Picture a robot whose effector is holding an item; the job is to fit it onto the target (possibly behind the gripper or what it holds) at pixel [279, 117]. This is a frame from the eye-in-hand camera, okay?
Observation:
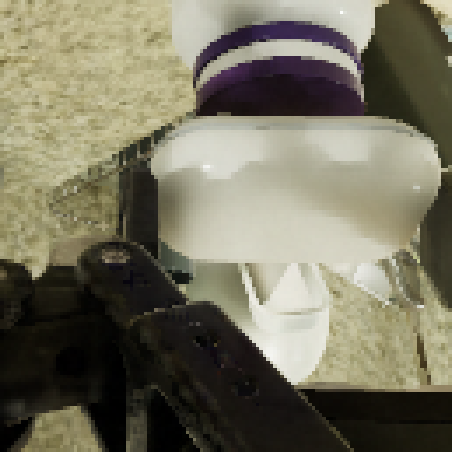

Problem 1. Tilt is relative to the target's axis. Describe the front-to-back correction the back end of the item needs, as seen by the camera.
Leaning away from the camera
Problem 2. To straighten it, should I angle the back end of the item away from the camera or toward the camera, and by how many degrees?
Away from the camera, 7.7 degrees
